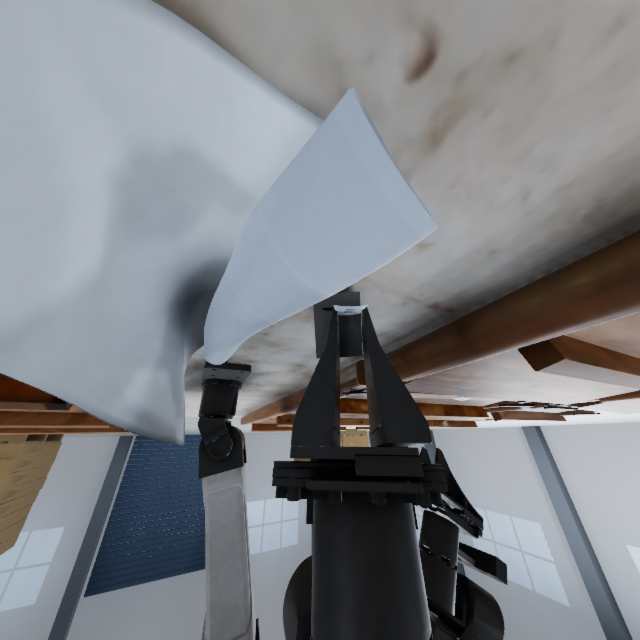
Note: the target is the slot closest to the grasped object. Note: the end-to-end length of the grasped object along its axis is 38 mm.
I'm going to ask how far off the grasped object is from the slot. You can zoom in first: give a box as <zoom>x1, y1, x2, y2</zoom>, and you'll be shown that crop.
<zoom>300, 270, 400, 370</zoom>
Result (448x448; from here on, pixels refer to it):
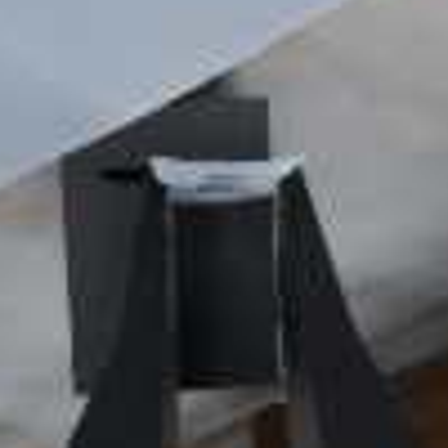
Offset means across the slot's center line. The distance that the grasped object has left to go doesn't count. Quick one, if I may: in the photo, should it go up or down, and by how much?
Up, 3.9 mm
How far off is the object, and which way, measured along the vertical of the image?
3.9 mm toward the bottom
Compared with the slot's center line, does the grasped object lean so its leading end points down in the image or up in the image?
Down
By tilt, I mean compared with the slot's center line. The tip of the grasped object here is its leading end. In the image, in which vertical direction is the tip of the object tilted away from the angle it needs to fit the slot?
Down
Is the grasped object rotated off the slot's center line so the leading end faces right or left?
Right
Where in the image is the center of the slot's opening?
x=157, y=174
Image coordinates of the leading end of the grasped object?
x=219, y=199
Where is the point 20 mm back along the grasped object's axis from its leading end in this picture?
x=225, y=181
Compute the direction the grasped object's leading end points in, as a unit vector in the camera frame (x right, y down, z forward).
[0.08, 0.10, 0.99]
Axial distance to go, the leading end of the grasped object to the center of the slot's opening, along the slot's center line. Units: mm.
Unclear from nearly end-on: probably 0 to 7 mm. A look from the side would settle it.
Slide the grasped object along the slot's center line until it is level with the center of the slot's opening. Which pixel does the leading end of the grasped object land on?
x=218, y=198
